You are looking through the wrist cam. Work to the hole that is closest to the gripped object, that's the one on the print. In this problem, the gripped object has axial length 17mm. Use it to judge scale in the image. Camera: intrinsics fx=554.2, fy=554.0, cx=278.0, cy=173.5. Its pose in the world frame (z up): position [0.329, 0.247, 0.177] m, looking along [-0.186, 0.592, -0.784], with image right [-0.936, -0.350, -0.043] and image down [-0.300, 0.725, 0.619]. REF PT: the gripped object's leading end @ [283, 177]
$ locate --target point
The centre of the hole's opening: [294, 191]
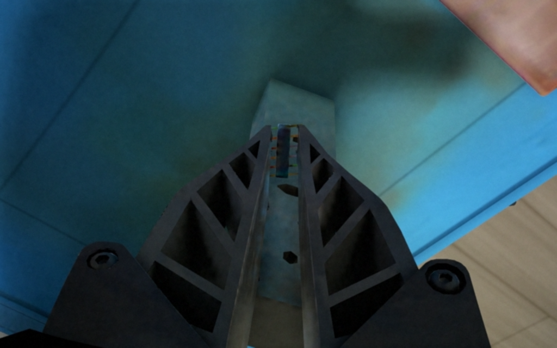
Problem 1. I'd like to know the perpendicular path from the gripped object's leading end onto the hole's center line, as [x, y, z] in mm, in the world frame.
[-4.2, 0.0, 0.5]
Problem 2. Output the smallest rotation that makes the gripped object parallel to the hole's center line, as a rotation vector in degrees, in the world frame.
[0, 0, -18]
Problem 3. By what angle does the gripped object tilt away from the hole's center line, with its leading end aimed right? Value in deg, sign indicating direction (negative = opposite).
17
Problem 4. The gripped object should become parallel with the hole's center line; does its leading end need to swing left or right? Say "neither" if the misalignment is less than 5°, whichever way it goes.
left
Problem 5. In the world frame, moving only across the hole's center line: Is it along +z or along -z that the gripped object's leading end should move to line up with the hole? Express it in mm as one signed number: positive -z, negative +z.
-1
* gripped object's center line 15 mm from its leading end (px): [286, 131]
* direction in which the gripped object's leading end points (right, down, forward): [-0.04, 0.78, 0.62]
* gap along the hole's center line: 3 mm
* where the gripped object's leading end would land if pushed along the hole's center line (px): [279, 185]
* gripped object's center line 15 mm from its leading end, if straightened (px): [304, 134]
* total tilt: 18°
